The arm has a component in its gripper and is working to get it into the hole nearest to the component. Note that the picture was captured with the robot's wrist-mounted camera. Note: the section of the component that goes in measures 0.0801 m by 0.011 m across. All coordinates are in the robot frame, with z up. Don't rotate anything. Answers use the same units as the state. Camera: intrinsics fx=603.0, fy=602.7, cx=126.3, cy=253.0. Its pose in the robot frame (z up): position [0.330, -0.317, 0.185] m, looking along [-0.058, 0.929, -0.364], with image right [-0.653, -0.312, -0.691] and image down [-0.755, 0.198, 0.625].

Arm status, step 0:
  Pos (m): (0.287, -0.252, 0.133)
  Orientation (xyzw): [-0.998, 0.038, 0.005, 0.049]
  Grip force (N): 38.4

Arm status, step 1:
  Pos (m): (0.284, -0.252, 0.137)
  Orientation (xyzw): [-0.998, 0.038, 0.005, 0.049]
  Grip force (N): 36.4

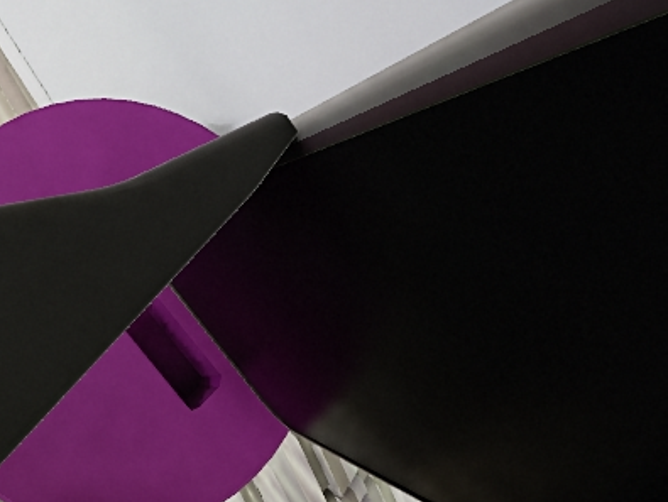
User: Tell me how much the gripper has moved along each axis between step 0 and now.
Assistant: (-0.003, 0.000, 0.004)
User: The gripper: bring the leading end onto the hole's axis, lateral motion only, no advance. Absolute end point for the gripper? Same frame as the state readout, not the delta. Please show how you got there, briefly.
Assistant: Now at (0.284, -0.252, 0.137)
Move by (0.016, 0.000, 0.005)
x: 0.284 + 0.016 = 0.300
y: -0.252 + 0.000 = -0.252
z: 0.137 + 0.005 = 0.142
So: (0.300, -0.252, 0.142)
